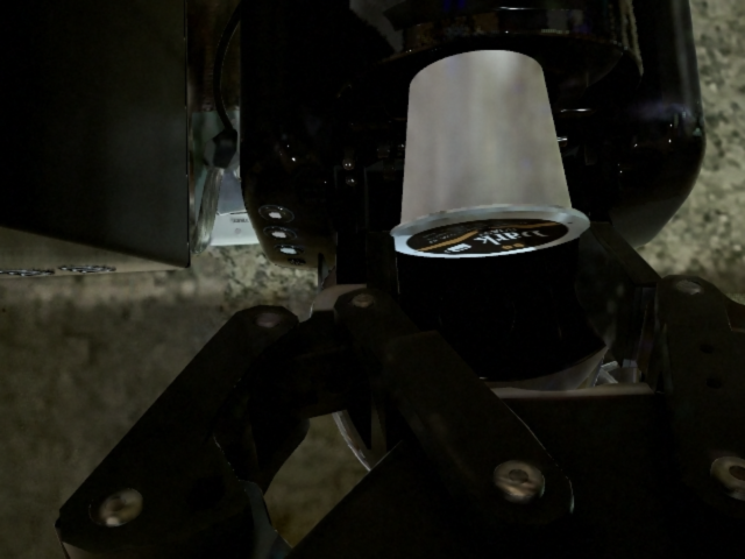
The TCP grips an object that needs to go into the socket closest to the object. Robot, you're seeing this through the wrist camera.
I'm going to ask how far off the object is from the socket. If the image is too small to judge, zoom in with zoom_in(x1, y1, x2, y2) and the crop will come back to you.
zoom_in(270, 0, 670, 400)
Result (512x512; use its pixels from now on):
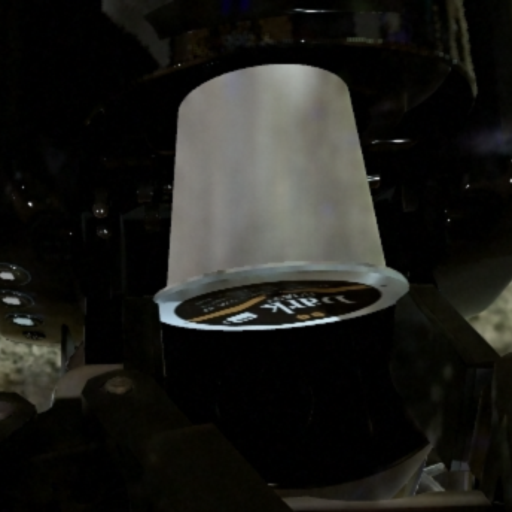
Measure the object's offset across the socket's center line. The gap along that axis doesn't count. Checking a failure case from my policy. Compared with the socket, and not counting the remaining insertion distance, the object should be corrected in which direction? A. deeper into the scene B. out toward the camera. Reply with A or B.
A
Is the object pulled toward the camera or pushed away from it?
pulled
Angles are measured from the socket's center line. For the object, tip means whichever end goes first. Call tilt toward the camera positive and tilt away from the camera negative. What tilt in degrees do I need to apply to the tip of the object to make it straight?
+5°
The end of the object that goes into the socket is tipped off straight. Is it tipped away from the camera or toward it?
away
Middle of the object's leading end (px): [262, 107]
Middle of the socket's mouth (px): [272, 133]
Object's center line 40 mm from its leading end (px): [275, 290]
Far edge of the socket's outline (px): [274, 161]
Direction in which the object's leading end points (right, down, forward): [-0.04, -0.99, 0.16]
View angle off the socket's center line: 71 degrees
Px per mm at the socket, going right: 4.1
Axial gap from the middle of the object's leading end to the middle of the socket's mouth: 4.3 mm
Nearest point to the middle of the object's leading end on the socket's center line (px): [273, 150]
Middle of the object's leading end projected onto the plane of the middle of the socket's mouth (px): [260, 88]
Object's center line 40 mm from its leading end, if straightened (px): [273, 294]
